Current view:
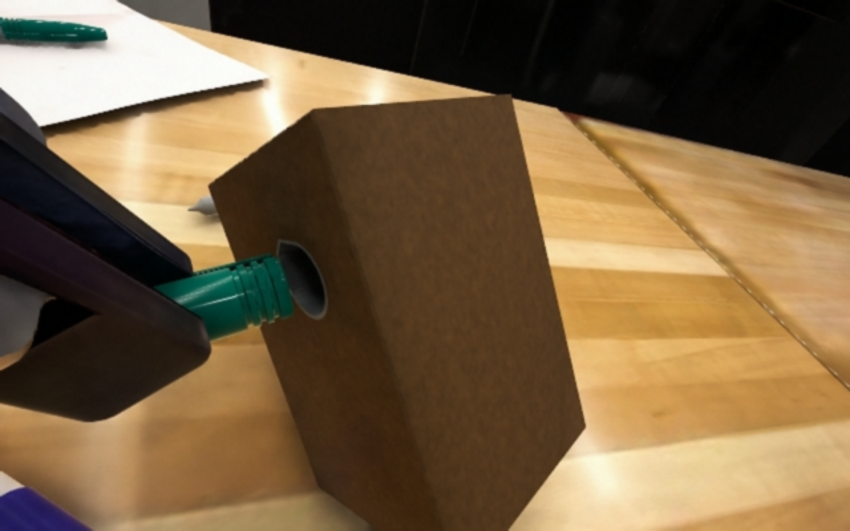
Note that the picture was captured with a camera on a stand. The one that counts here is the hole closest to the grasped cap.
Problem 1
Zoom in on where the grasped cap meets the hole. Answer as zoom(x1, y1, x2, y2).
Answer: zoom(170, 180, 360, 370)
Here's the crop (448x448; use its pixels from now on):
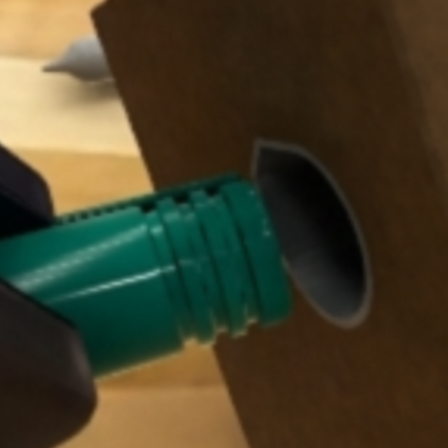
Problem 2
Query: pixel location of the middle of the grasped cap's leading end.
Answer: [267, 241]
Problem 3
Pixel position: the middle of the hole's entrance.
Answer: [307, 228]
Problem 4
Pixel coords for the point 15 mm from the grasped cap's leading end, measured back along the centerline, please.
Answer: [67, 300]
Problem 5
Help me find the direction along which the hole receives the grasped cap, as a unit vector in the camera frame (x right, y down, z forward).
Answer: [0.69, -0.32, 0.65]
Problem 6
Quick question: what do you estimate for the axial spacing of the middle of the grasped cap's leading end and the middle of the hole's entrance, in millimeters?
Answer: 3.8 mm
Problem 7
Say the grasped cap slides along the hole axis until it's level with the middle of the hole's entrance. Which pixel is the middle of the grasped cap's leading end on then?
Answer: [308, 226]
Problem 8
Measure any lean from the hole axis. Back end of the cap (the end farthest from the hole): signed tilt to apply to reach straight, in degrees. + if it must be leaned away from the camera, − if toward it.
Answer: -14°
